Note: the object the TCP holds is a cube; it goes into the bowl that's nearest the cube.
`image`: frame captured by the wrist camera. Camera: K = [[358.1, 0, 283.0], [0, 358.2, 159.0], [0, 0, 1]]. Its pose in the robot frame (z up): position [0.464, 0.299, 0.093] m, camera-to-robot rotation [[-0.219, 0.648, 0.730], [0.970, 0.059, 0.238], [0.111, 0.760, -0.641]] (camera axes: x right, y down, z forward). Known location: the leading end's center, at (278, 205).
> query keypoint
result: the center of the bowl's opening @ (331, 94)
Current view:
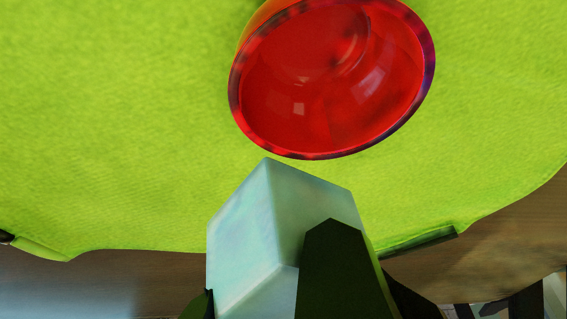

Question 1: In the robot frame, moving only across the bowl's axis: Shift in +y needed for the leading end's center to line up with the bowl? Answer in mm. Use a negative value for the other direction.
+11.0

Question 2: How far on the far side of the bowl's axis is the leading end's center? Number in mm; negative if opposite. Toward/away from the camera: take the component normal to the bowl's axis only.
+11.5

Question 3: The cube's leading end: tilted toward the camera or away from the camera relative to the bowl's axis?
away

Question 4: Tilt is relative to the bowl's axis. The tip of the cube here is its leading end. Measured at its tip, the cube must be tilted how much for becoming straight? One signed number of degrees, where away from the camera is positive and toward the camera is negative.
-4.6°

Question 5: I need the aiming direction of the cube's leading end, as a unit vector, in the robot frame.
[0.09, -0.01, -1.00]

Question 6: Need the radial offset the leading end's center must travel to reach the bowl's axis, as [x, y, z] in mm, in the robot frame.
[-17.1, 11.0, 0.0]

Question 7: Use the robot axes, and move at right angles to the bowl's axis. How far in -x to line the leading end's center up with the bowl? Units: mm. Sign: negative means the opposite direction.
+17.1

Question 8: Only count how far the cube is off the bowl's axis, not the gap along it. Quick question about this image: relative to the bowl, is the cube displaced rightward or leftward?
It's displaced leftward.

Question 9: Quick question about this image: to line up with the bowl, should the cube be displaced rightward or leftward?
It should be displaced rightward.

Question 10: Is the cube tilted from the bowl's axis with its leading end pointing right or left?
left

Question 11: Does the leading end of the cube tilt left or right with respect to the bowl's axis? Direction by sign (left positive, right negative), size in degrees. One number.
+2.5

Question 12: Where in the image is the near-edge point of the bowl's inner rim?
(323, 7)

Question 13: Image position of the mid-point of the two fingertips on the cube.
(299, 295)

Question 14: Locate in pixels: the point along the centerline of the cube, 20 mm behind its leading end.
(292, 291)

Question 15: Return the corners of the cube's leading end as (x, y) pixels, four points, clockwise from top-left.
(265, 152), (352, 188), (287, 244), (205, 222)

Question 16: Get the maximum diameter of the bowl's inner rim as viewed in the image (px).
191 px

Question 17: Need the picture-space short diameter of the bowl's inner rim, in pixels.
143 px

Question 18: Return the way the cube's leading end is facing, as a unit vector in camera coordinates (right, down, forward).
[-0.14, -0.70, 0.70]

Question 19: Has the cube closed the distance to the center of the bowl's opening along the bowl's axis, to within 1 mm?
no

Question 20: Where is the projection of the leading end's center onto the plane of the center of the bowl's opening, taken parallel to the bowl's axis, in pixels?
(270, 142)
